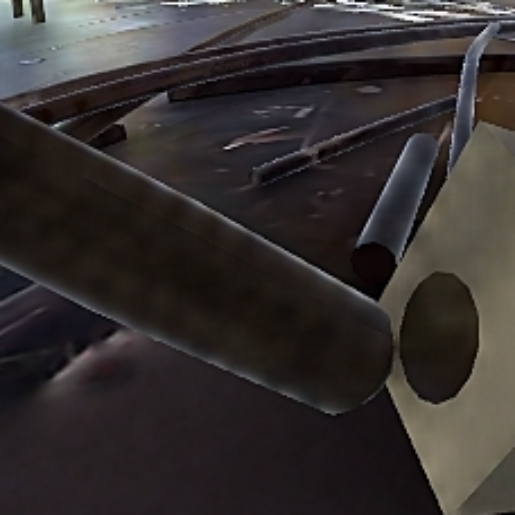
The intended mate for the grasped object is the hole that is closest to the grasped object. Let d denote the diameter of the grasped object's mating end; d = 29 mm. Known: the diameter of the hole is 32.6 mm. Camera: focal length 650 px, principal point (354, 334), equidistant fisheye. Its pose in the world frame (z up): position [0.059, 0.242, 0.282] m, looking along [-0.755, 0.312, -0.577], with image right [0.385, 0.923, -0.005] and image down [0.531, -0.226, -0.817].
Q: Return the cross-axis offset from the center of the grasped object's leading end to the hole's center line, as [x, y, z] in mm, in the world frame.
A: [3.5, 3.8, 10.4]
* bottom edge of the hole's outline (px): (431, 404)
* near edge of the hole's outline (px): (479, 338)
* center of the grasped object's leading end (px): (364, 364)
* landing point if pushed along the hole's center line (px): (413, 367)

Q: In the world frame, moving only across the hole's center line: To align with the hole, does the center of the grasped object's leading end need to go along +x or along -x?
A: +x
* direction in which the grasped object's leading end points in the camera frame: [0.70, 0.36, 0.62]
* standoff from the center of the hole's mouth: 1.44 cm

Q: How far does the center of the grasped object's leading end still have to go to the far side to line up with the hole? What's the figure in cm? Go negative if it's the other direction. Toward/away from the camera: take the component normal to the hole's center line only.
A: -0.87
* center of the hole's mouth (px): (436, 337)
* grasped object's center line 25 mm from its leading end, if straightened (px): (268, 359)

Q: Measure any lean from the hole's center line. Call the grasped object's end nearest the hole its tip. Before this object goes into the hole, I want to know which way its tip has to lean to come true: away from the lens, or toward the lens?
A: Toward the lens
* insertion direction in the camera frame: [0.87, 0.07, 0.49]

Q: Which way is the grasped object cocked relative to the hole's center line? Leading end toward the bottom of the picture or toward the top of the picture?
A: down

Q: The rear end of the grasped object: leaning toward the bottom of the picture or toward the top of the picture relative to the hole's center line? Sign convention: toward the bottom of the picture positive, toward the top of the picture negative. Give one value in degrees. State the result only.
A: -18
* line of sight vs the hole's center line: 53 degrees
